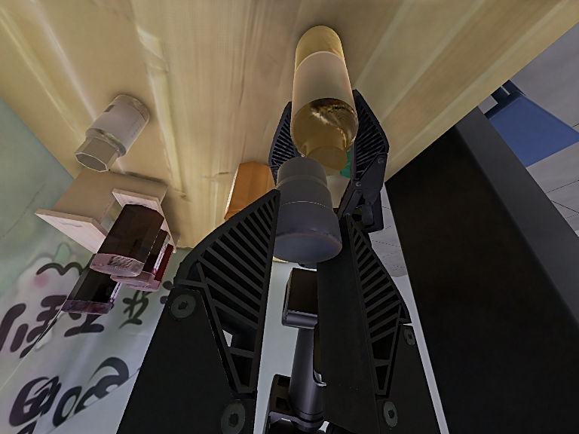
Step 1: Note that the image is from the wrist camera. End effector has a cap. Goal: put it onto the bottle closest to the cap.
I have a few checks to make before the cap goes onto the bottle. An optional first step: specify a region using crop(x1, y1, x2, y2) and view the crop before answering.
crop(210, 100, 420, 310)
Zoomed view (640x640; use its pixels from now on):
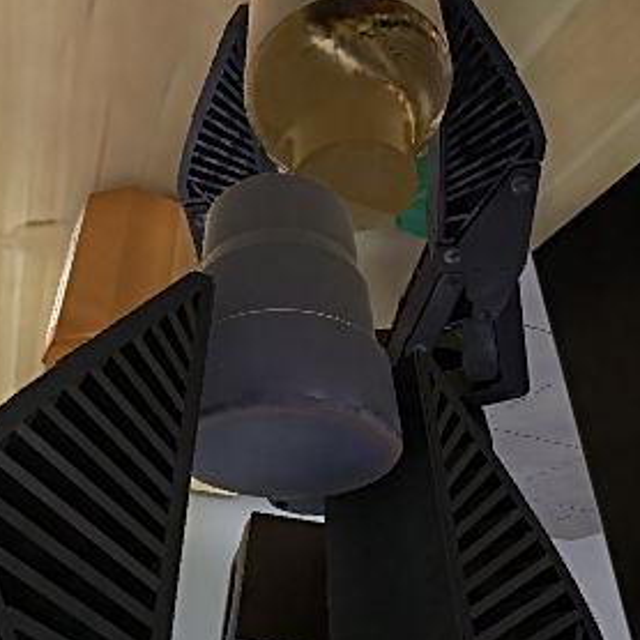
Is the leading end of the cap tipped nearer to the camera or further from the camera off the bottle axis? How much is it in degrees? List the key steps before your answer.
Leading end at (278, 231)
30 mm back along its center line: (278, 372)
If it were straight, that would be at (275, 377)
The difference has a component of 4.8 px nearer to the camera
At about 3.19 px/mm, that's 4.8 / 3.19 = 1.5 mm
Its tail end leans asin(1.5 / 30) = 3° that way, so its leading end points further from the camera
Answer: 3° further
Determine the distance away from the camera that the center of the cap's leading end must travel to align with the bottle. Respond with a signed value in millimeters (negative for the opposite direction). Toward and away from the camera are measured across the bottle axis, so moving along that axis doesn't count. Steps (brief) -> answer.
Leading end at (278, 231), bottle at (351, 189)
Gap along the axis ≈ 14.6 mm
Pushed straight on, it lands at (279, 174)
Its miss has a component of 19.7 px nearer to the camera
Scale that way ≈ 3.9 px/mm
Offset = 19.7 / 3.9 = 5.1 mm
Answer: 5.1
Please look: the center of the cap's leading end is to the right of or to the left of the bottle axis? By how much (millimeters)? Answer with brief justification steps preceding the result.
Leading end at (278, 231), bottle at (351, 189)
Gap along the axis ≈ 14.6 mm
Pushed straight on, it lands at (279, 174)
Its miss has a component of 71.7 px to the left
Scale that way ≈ 5.18 px/mm
Offset = 71.7 / 5.18 = 13.8 mm
Answer: 13.8 mm left
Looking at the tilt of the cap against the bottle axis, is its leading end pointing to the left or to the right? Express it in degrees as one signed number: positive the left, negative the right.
1
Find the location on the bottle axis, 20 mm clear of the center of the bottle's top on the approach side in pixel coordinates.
(356, 269)
